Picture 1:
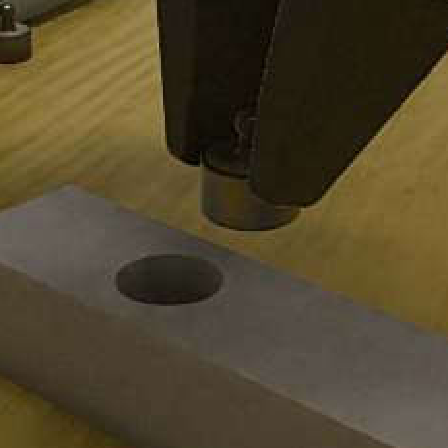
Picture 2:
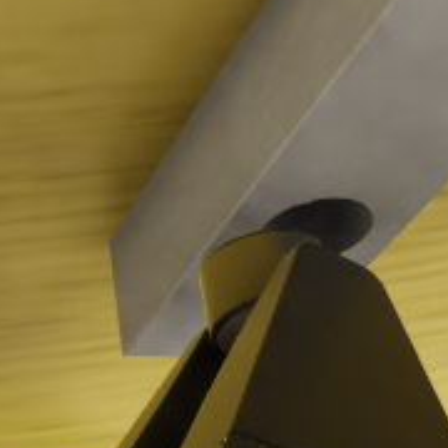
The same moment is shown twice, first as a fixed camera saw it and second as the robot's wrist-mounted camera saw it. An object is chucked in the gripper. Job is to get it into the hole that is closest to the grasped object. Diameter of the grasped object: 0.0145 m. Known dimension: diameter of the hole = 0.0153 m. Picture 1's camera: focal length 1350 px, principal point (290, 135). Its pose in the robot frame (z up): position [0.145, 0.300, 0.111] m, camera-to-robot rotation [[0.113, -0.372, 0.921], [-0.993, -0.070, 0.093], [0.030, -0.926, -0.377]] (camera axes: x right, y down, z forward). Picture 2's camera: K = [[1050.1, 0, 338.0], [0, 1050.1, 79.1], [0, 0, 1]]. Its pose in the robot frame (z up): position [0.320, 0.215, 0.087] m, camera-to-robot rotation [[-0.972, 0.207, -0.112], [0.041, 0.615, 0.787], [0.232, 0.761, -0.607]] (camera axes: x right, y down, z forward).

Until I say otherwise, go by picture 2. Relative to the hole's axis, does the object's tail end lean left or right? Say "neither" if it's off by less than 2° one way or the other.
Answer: neither
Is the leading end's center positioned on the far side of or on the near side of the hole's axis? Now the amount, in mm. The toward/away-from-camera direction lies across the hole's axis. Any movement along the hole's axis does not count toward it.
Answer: 10.6 mm to the near side
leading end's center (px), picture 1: (250, 210)
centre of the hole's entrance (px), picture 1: (169, 279)
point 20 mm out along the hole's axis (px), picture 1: (169, 148)
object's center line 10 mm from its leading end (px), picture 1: (252, 146)
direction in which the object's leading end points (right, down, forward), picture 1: [-0.03, 0.92, 0.39]
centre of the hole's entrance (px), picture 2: (315, 231)
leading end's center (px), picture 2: (260, 261)
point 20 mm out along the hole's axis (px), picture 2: (352, 377)
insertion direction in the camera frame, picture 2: [-0.23, -0.76, 0.61]
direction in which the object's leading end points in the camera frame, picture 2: [-0.24, -0.76, 0.61]
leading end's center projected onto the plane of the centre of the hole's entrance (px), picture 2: (248, 202)
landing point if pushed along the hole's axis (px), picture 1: (249, 260)
